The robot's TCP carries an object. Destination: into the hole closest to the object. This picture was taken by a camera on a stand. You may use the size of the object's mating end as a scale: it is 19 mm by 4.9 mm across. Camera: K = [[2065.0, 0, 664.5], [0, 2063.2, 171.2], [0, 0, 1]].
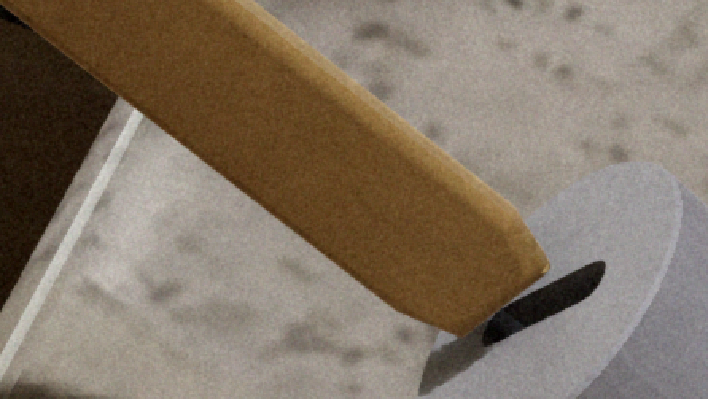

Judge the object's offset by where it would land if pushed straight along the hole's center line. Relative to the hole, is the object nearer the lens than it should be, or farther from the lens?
Farther

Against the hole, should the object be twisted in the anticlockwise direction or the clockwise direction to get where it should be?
clockwise

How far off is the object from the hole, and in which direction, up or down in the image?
2.3 mm down

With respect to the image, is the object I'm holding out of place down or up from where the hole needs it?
down
